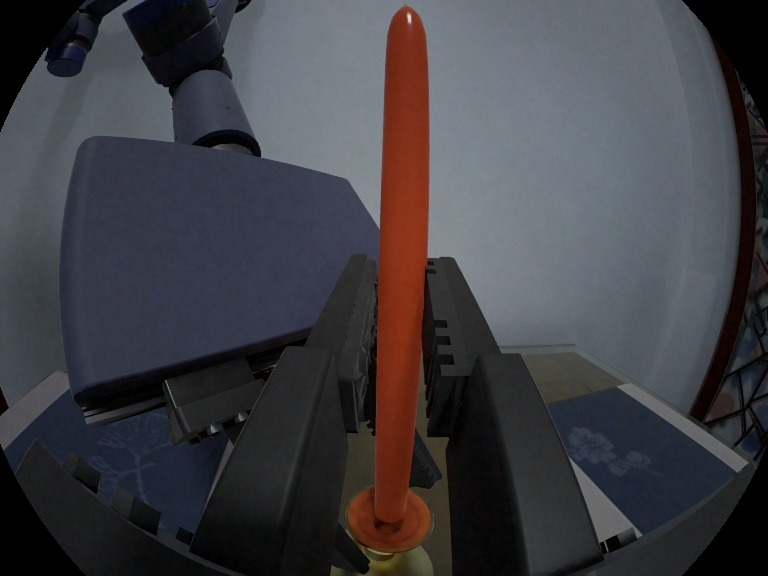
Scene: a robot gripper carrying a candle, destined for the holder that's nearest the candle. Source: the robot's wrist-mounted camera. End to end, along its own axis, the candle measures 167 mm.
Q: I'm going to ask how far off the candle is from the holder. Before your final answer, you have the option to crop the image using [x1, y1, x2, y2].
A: [320, 426, 470, 576]
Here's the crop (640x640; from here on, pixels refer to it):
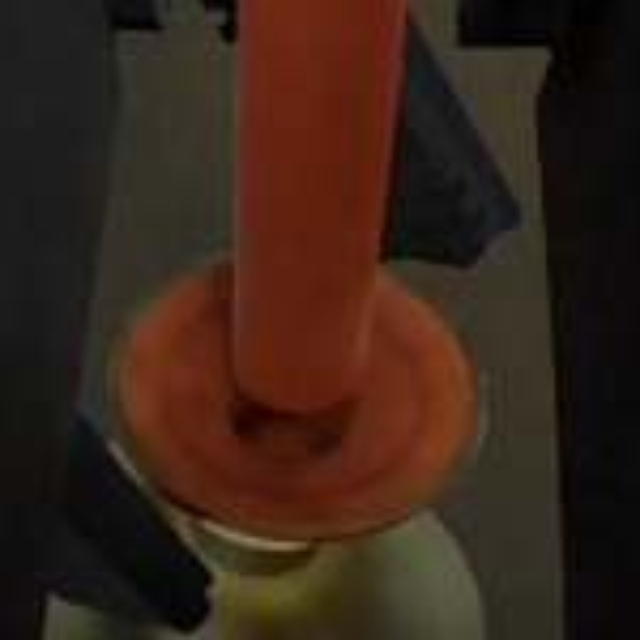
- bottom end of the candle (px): [298, 366]
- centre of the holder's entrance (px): [298, 379]
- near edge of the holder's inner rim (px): [260, 514]
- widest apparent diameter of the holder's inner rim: 340 px
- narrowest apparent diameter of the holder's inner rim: 259 px
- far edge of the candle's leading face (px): [310, 319]
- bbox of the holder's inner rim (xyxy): [126, 257, 466, 517]
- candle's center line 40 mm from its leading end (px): [318, 70]
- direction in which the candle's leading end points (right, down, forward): [-0.02, 0.98, 0.21]
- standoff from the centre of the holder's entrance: 1.4 mm
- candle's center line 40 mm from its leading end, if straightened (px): [371, 70]
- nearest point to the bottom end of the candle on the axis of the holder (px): [300, 372]
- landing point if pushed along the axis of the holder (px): [296, 374]
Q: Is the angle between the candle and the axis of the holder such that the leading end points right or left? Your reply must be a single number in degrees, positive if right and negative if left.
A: 5.3
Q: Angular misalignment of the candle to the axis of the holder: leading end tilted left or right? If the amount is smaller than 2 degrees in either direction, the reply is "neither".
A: right
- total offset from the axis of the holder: 0.6 mm
